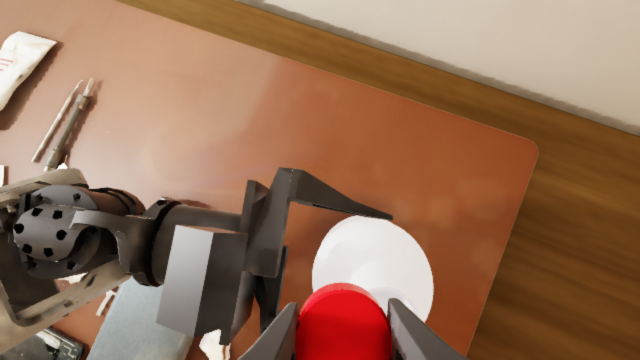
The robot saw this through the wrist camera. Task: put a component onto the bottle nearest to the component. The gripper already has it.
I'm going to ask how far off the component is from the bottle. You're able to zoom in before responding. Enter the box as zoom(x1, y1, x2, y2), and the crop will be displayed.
zoom(240, 120, 480, 360)
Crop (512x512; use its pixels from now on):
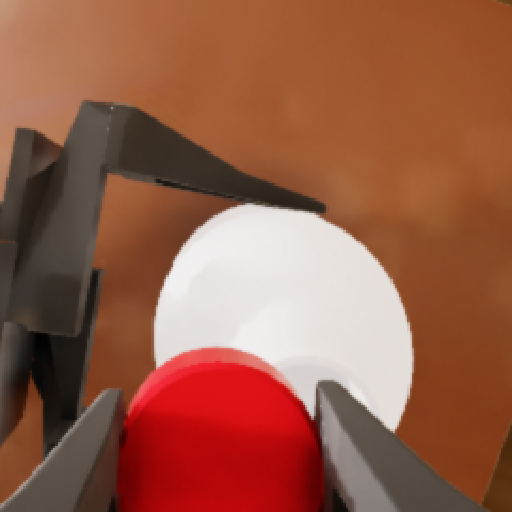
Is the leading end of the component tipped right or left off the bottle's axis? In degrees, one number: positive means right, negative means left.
-3.7
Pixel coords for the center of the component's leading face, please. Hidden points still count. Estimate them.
[217, 444]
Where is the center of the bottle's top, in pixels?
[308, 430]
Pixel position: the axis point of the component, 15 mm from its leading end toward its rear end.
[220, 474]
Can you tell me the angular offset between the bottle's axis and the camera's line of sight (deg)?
16.2°
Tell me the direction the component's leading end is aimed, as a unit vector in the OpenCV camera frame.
[0.03, 0.17, 0.98]
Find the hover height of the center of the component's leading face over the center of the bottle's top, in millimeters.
6.0 mm
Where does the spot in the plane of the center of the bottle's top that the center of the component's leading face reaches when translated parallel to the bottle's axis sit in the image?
[218, 433]
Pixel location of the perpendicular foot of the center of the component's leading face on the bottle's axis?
[312, 441]
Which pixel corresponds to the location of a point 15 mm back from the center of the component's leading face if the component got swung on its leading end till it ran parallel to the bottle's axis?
[214, 477]
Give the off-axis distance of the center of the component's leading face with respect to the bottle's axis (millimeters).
15.4 mm
